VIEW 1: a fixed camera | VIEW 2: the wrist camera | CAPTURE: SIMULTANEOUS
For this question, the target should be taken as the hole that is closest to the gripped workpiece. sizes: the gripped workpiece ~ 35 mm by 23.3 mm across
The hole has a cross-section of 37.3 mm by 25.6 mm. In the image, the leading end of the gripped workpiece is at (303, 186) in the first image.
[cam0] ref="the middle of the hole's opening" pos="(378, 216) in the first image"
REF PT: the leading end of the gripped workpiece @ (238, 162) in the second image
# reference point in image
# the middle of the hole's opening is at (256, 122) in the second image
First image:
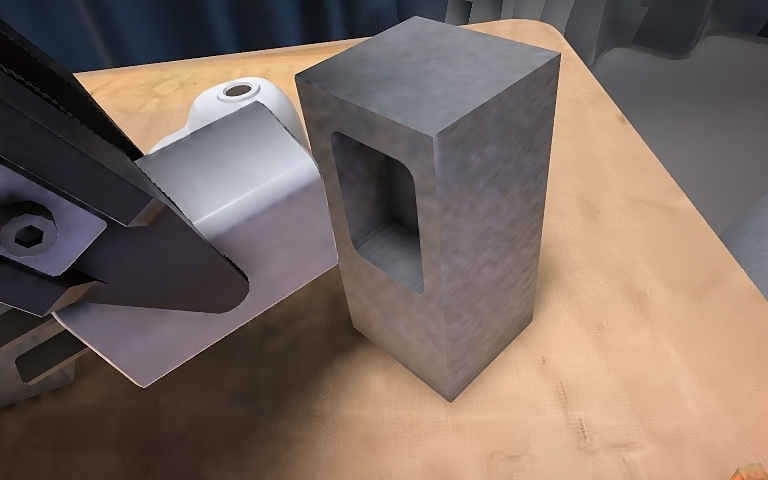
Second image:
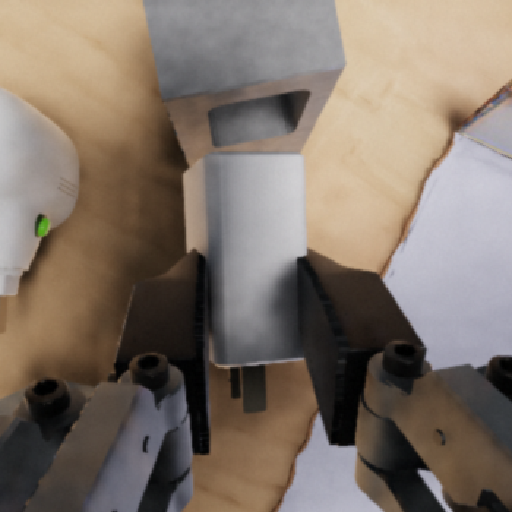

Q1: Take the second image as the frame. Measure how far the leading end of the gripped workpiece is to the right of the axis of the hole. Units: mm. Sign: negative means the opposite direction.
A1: -7
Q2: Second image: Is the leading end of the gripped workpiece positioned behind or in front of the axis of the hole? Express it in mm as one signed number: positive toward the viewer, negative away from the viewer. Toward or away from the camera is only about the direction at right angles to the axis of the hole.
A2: 13
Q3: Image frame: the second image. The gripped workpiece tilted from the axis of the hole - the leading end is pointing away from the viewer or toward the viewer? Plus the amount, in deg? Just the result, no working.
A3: Toward, 4°
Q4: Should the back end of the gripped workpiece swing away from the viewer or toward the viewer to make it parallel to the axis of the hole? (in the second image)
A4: Toward
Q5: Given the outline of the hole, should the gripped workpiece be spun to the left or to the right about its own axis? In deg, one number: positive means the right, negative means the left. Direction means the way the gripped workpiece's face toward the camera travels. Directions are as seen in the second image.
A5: -14
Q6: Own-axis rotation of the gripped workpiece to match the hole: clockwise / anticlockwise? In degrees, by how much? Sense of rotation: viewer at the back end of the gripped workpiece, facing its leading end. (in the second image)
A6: Anticlockwise, 14°
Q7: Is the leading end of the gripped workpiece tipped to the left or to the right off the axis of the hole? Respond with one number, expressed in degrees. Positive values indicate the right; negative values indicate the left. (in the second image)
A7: 9
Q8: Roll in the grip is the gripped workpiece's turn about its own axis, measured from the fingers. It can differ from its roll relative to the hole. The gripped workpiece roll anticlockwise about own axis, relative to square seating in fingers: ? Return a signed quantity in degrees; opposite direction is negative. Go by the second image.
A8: -13
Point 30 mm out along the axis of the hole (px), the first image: (270, 292)
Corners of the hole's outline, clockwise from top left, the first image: (327, 126), (413, 167), (425, 299), (353, 251)
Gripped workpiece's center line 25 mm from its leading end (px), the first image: (194, 249)
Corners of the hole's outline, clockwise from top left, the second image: (206, 108), (313, 87), (294, 133), (213, 149)
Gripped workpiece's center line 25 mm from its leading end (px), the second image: (242, 262)
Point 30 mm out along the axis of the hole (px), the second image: (277, 231)
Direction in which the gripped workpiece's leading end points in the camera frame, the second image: [-0.04, -0.99, -0.11]
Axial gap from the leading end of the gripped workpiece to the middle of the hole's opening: 12 mm
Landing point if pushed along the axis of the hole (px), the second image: (228, 112)
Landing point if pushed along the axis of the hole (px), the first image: (347, 159)
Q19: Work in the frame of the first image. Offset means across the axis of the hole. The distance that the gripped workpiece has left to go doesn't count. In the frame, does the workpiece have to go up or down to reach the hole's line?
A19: It has to go down in the frame.
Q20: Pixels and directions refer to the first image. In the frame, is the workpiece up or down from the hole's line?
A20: It's up from the line in the frame.
